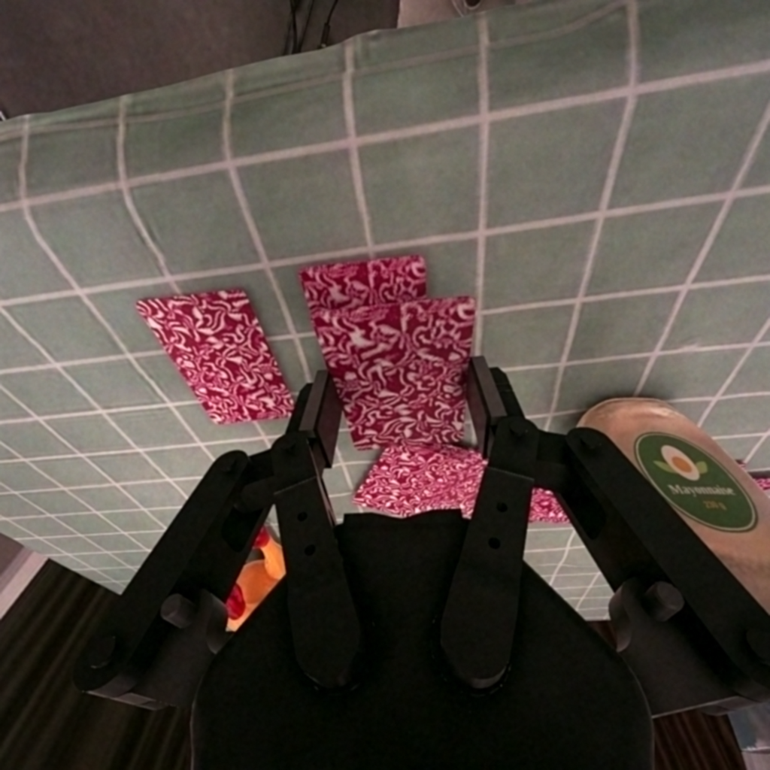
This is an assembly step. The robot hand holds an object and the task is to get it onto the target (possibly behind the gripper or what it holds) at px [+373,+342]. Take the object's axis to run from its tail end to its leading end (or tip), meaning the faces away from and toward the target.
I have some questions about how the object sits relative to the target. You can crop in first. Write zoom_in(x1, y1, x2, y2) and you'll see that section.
zoom_in(240, 90, 570, 420)
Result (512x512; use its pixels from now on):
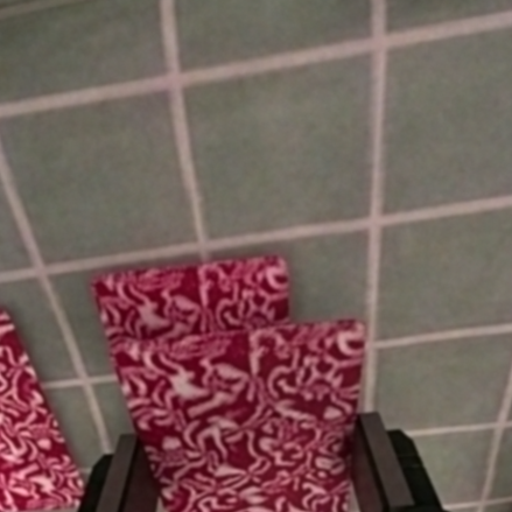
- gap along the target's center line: 0.0364 m
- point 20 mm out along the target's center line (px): (204, 427)
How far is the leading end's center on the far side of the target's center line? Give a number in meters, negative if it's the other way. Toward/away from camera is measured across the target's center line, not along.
-0.0021
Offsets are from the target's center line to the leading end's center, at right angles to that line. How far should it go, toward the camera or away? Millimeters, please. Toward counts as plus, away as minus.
-2.1 mm
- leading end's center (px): (250, 458)
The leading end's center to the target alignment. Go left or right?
left
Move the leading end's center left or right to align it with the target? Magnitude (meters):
left, 0.0135 m
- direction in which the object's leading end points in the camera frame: [-0.02, -0.73, 0.69]
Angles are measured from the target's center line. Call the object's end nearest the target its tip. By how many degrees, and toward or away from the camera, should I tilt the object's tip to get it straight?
6 degrees, away from the camera.
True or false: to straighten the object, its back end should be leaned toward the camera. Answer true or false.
true
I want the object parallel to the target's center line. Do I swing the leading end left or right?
right
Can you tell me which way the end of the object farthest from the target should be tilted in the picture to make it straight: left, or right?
Left
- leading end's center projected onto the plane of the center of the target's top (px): (247, 387)
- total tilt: 6°
